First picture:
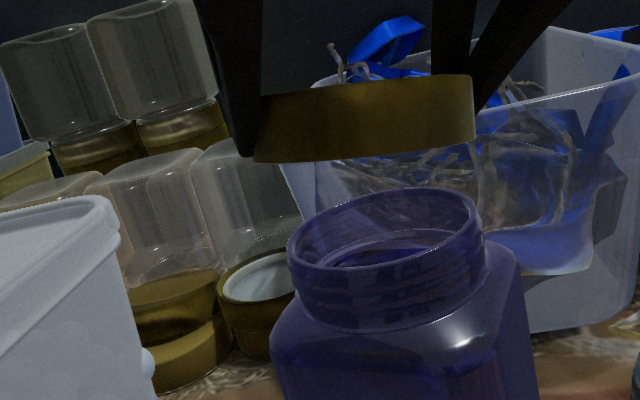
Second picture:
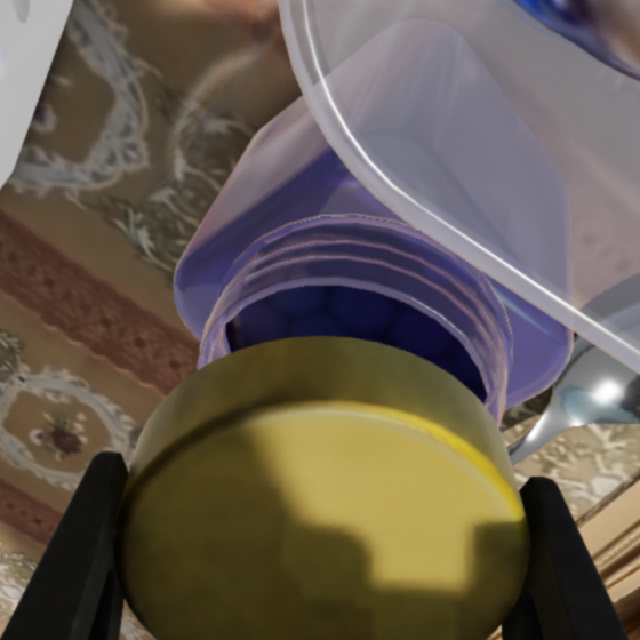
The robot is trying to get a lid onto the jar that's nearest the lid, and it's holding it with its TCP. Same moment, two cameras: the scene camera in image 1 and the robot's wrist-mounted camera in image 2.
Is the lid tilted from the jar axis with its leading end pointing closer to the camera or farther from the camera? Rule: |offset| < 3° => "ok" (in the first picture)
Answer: closer

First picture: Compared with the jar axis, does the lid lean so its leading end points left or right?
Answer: left

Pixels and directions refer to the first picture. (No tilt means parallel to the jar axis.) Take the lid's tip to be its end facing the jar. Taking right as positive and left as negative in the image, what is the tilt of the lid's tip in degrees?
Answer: -8°
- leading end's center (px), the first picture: [362, 149]
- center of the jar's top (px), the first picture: [378, 222]
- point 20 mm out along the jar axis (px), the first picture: [361, 153]
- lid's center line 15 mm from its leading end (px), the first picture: [356, 90]
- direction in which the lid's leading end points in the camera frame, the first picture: [0.11, 0.98, 0.14]
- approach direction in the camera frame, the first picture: [0.25, 0.92, 0.31]
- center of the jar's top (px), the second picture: [343, 405]
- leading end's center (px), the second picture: [321, 495]
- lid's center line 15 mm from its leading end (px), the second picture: [321, 570]
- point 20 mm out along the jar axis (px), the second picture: [319, 492]
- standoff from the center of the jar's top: 20.8 mm
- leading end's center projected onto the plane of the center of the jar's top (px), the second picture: [346, 404]
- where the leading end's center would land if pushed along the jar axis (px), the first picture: [379, 221]
